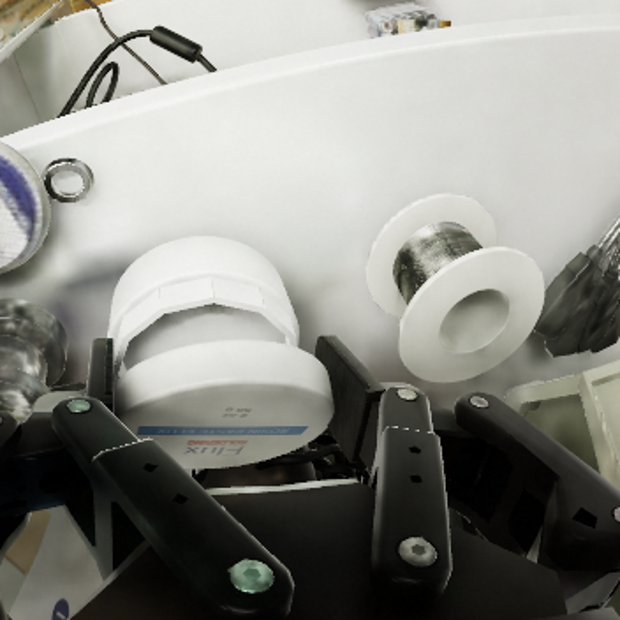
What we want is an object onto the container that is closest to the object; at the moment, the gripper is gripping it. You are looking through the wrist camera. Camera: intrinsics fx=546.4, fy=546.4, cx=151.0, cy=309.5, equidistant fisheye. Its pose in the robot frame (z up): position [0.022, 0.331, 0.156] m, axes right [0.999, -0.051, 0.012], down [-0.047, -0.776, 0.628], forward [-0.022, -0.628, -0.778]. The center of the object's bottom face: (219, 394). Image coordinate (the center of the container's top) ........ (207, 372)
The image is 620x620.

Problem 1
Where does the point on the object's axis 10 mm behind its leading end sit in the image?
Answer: (222, 426)

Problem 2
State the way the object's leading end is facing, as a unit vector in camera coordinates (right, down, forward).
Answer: [-0.04, -0.82, 0.57]

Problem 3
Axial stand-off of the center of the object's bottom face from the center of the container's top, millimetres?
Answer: 9 mm

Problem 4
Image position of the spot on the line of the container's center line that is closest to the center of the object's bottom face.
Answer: (210, 394)

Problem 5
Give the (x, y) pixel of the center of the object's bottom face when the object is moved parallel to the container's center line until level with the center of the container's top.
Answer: (216, 372)

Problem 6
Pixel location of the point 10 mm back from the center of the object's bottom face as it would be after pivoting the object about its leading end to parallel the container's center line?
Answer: (222, 421)

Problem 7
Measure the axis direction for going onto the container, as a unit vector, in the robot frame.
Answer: [0.00, 0.00, -1.00]

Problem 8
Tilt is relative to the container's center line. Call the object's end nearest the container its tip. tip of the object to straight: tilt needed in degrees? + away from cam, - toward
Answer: +16°

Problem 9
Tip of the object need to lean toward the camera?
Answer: No

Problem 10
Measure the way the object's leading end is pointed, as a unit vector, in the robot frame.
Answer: [-0.01, 0.28, -0.96]
